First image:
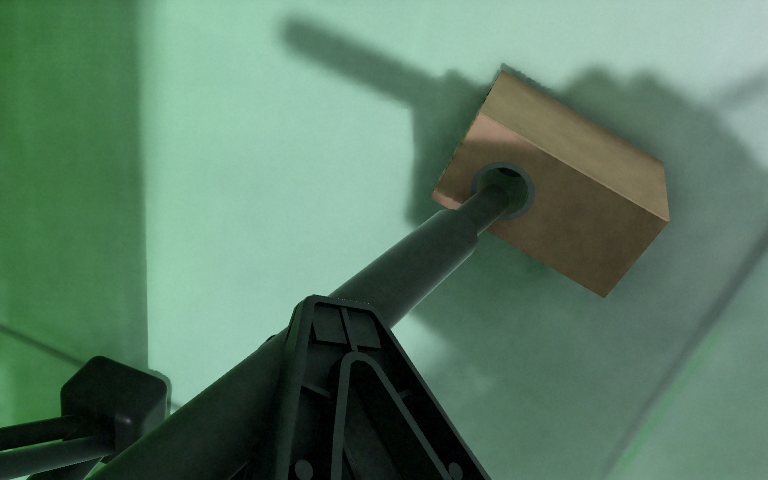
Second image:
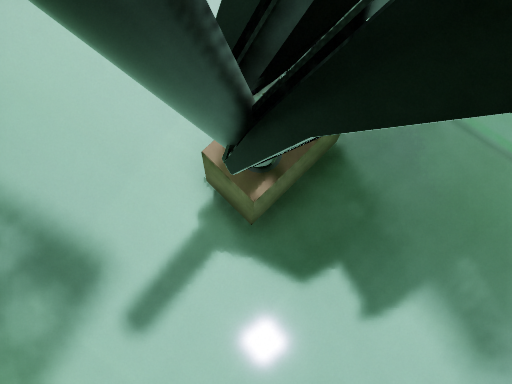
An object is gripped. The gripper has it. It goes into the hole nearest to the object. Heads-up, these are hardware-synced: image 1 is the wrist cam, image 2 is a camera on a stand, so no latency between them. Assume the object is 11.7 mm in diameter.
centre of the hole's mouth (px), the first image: (502, 191)
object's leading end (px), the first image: (495, 198)
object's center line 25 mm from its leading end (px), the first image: (449, 237)
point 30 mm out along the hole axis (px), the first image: (481, 250)
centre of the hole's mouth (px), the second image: (260, 151)
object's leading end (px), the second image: (262, 155)
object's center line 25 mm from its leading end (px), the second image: (256, 147)
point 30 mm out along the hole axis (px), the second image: (264, 118)
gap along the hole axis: 1.2 mm
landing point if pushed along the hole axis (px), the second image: (262, 156)
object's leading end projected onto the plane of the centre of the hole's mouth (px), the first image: (496, 196)
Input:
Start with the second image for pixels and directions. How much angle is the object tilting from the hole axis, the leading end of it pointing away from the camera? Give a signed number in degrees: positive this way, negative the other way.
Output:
14
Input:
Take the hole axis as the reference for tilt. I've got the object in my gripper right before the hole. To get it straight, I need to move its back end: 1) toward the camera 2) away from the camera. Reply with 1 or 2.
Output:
2
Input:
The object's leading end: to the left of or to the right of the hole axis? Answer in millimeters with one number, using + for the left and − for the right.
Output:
-1.1
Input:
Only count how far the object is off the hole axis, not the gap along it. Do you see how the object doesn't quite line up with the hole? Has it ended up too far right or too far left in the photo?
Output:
It's ended up too far right.
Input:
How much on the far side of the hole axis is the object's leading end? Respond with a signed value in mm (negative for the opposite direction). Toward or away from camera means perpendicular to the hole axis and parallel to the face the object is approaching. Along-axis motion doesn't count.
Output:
-1.6
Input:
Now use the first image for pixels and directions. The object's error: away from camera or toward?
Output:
Away from the camera.
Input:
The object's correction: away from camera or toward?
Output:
Toward the camera.
